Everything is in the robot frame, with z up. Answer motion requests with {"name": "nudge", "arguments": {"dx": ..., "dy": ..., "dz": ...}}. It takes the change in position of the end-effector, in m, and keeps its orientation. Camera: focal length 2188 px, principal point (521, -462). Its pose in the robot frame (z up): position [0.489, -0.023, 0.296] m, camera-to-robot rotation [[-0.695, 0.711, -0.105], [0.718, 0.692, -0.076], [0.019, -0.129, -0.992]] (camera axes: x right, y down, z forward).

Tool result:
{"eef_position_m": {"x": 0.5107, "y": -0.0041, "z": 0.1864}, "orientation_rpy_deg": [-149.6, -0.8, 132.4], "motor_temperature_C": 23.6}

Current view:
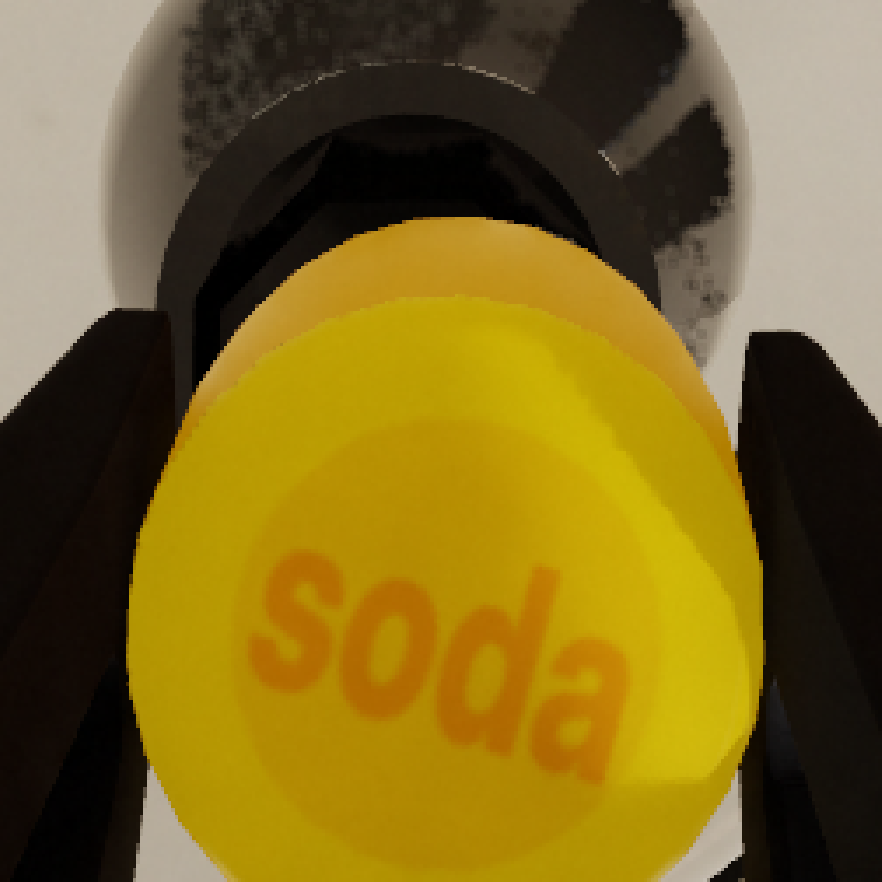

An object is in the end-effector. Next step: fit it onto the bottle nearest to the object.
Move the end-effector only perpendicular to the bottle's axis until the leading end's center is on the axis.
{"name": "nudge", "arguments": {"dx": -0.0013, "dy": -0.0054, "dz": 0.0000}}
